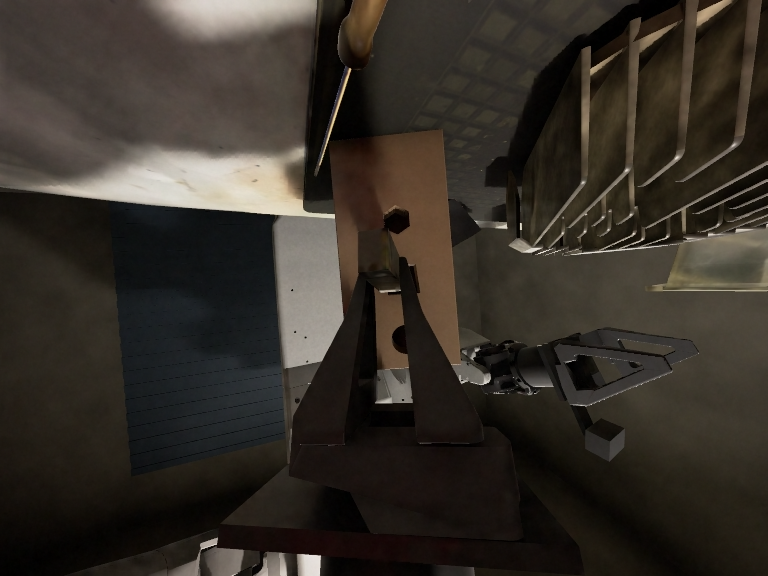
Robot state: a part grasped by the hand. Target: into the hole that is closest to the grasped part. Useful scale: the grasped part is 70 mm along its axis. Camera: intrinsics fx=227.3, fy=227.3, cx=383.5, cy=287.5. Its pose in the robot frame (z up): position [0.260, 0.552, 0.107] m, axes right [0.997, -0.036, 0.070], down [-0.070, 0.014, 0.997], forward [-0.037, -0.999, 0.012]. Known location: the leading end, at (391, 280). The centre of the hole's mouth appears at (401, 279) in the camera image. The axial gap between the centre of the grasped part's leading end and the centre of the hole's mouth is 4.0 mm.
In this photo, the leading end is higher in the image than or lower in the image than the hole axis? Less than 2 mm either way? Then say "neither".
neither
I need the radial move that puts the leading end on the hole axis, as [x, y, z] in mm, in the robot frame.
[6.7, 0.0, 0.1]
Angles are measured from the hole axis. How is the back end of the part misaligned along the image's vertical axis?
Tilted up
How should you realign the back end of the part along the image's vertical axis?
Tilt it down
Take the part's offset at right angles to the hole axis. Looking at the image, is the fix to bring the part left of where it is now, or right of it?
The fix is to bring it right.
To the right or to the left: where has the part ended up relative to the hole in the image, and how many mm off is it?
To the left, 6.7 mm
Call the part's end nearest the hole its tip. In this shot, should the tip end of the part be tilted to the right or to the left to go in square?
It should be tilted to the left.
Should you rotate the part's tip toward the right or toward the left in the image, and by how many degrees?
Toward the left, 7°
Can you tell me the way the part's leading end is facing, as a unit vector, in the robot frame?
[0.11, -0.98, 0.16]
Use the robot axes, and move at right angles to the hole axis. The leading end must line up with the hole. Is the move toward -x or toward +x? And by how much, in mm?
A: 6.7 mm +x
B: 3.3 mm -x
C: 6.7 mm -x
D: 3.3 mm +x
A
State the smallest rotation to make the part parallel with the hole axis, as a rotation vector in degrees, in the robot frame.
[9, 0, -6]
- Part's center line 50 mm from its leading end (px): (379, 262)
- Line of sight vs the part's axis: 12°
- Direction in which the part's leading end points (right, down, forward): [0.15, 0.14, 0.98]
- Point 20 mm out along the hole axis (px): (402, 279)
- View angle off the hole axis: 3°
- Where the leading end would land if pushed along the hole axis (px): (391, 280)
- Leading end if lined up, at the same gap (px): (401, 279)
